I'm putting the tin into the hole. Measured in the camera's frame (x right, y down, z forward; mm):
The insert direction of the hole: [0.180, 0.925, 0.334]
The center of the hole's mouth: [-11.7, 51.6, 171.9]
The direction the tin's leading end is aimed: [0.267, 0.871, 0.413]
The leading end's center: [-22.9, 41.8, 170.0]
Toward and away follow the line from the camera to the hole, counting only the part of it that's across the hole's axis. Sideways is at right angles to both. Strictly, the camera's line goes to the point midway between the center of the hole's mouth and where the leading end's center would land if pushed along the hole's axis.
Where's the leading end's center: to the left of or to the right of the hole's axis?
left
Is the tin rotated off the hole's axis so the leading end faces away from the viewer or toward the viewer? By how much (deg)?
4° away
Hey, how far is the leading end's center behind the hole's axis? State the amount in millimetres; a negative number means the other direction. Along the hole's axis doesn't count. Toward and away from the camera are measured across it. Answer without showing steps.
3.7
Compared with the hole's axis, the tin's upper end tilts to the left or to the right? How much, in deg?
6° left
